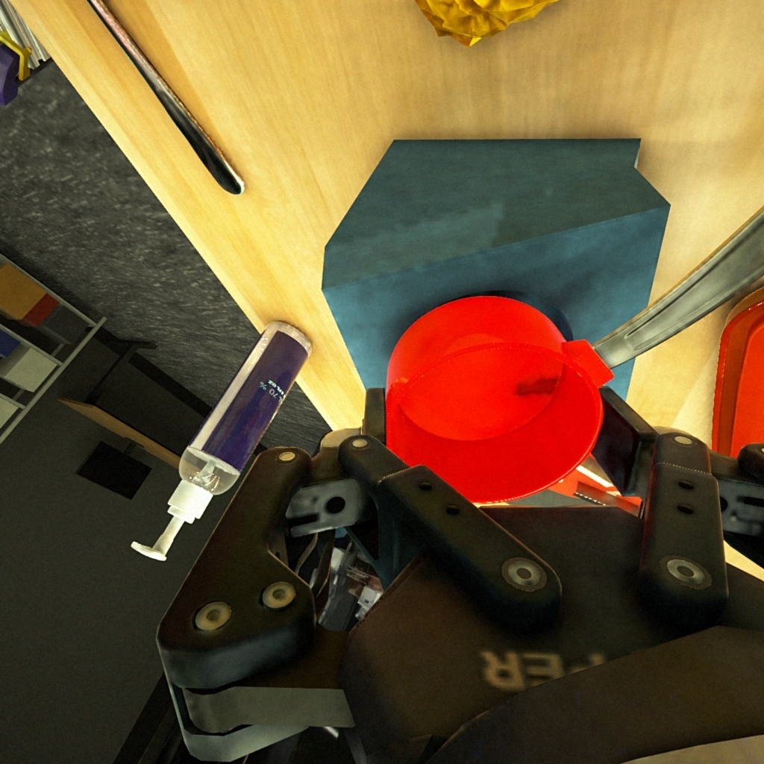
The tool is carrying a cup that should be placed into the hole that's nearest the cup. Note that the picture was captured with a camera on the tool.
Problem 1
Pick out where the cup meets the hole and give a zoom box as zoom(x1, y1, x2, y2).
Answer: zoom(320, 140, 690, 510)
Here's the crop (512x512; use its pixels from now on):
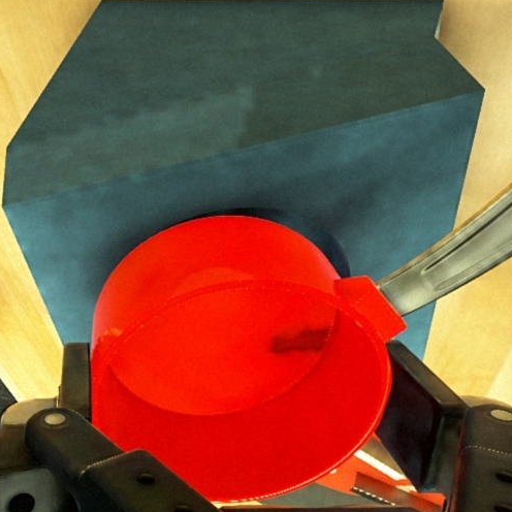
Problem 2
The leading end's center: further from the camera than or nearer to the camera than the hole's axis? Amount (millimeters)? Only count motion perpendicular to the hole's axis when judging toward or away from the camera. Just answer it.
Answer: Nearer, 4.1 mm
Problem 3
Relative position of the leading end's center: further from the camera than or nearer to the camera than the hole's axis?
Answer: Nearer
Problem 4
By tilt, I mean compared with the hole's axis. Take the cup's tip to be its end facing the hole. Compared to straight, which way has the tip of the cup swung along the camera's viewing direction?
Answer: Away from the camera
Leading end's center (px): [214, 324]
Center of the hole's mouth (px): [223, 308]
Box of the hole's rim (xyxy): [100, 207, 350, 383]
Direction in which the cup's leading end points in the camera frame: [0.02, -0.59, 0.81]
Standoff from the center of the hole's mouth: 9.2 mm
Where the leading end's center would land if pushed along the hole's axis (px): [209, 302]
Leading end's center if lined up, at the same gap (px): [228, 330]
